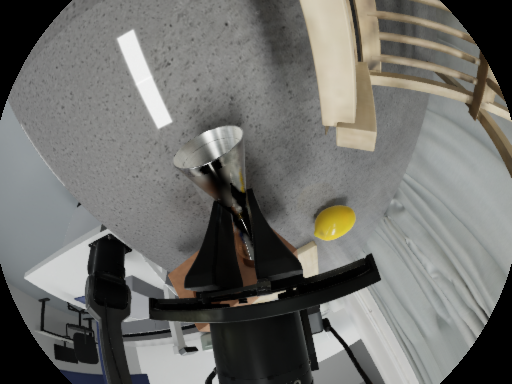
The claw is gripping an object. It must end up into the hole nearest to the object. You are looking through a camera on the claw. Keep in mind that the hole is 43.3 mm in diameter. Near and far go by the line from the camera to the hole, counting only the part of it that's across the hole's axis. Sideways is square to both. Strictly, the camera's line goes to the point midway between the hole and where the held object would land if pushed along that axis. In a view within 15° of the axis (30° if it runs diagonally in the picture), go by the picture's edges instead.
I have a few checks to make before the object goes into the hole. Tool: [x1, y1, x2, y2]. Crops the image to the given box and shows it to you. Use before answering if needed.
[180, 140, 360, 320]
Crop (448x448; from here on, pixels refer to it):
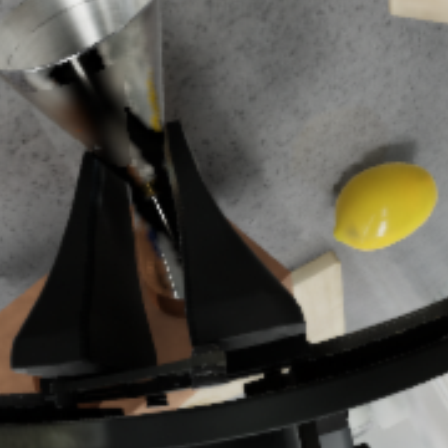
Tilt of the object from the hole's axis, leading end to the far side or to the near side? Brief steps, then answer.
Leading end at (188, 253)
50 mm back along its center line: (148, 177)
If it were straight, that would be at (153, 185)
The difference has a component of 10.4 px to the far side
At about 2.42 px/mm, that's 10.4 / 2.42 = 4.3 mm
Its back end leans asin(4.3 / 50) = 5° that way, so its leading end points to the near side
=> Near side
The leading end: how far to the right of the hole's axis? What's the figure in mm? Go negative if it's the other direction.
+4.8
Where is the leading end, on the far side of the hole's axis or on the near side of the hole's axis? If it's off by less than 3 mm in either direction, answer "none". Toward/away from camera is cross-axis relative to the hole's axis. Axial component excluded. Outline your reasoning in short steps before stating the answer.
Leading end at (188, 253), hole at (188, 275)
Gap along the axis ≈ 32.9 mm
Pushed straight in, it lands at (204, 282)
Its miss has a component of 14.1 px to the near side
Scale that way ≈ 1.89 px/mm
Offset = 14.1 / 1.89 = 7.5 mm
=> Near side
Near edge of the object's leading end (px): (210, 292)
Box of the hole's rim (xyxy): [145, 235, 233, 318]
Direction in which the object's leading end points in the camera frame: [0.26, 0.70, 0.67]
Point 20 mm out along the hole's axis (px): (178, 258)
